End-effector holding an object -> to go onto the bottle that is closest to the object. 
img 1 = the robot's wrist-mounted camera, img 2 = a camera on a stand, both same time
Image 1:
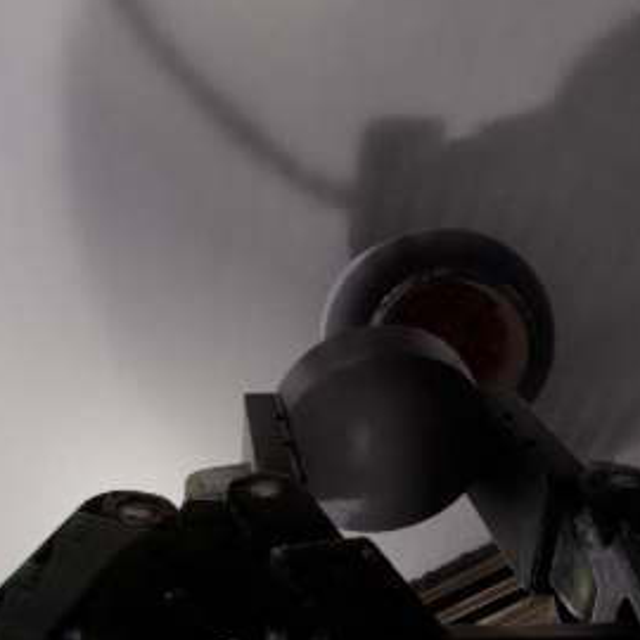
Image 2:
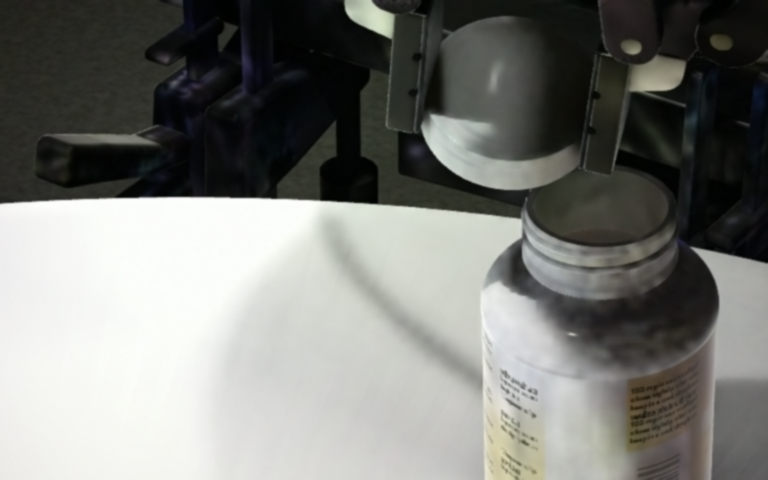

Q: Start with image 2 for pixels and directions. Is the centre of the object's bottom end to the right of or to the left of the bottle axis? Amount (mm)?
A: Left, 20.9 mm
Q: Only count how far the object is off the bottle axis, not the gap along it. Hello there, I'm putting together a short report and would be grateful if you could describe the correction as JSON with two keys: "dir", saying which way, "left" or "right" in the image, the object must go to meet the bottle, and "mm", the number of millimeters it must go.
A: {"dir": "right", "mm": 20.9}
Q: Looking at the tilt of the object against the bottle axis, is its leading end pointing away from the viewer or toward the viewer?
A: Away
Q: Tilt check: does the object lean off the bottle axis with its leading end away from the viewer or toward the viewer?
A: Away
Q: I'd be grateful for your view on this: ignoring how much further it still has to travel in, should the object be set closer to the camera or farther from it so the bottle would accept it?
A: farther
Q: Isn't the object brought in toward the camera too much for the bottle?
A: Yes
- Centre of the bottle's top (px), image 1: [454, 352]
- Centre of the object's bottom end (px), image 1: [371, 418]
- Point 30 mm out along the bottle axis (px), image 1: [479, 366]
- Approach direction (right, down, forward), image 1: [0.15, -0.18, 0.97]
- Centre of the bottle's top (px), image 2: [600, 204]
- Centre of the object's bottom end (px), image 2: [508, 115]
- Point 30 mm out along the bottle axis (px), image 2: [602, 93]
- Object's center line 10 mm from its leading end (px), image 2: [511, 89]
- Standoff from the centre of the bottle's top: 28.5 mm
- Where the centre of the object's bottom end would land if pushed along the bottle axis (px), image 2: [510, 221]
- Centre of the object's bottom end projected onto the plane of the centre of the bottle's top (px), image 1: [362, 397]
